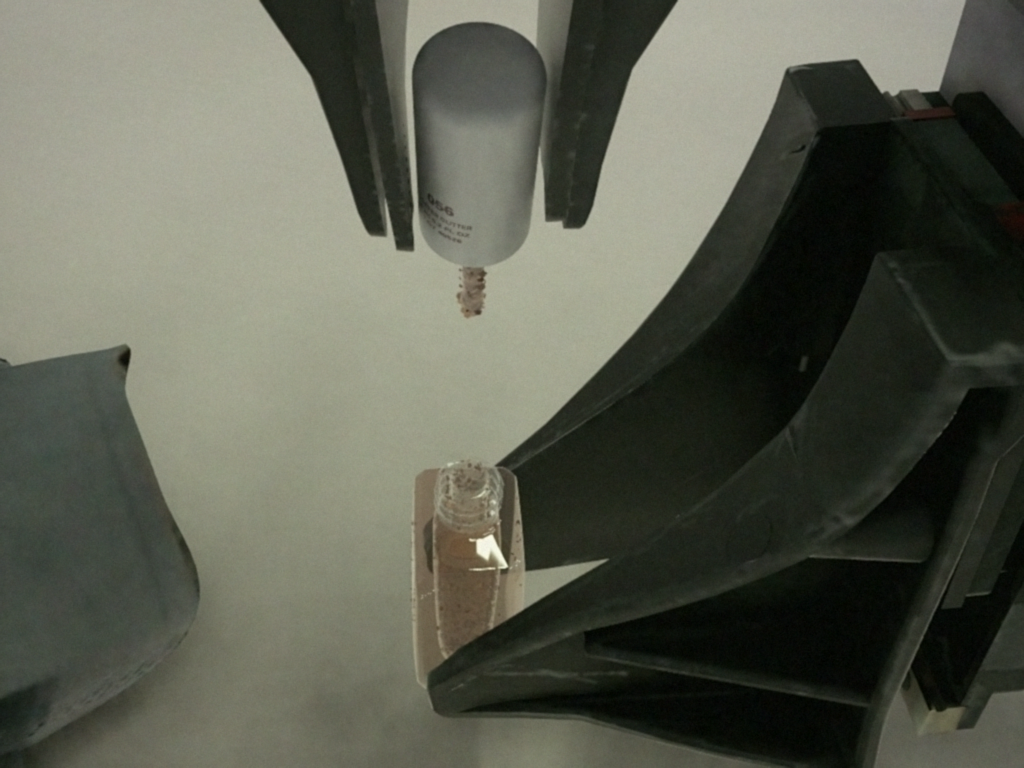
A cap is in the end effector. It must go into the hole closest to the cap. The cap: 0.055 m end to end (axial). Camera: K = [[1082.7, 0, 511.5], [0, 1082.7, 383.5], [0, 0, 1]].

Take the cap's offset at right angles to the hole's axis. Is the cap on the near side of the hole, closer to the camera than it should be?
No
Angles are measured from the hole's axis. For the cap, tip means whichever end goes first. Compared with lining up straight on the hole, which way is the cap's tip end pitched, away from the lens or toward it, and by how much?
Away from the lens, 24°
